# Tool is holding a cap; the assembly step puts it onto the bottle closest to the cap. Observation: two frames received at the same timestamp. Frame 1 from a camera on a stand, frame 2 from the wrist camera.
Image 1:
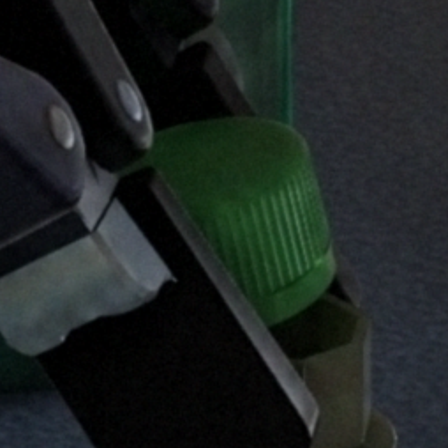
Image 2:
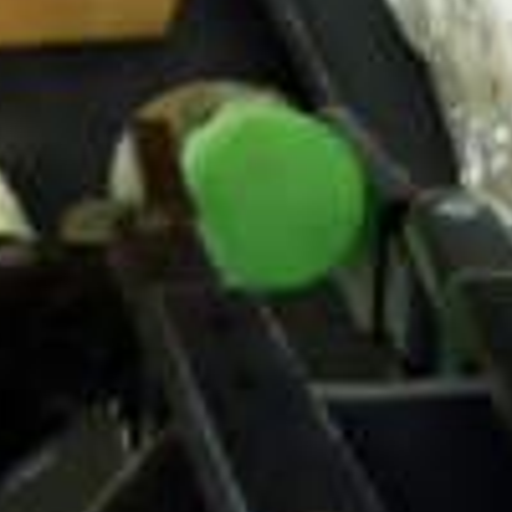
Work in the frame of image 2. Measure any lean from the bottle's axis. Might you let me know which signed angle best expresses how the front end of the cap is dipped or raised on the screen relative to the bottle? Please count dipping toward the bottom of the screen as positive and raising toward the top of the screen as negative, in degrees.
-12°

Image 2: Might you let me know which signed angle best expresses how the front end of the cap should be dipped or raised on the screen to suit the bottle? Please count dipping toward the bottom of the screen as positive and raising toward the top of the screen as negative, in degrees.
+12°

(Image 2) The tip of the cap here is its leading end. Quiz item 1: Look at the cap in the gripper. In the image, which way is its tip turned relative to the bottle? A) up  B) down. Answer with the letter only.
A

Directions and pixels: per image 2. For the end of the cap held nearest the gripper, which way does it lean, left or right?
right

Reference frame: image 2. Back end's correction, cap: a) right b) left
b

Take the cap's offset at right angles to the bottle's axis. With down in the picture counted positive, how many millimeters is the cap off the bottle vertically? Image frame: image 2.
6.7 mm
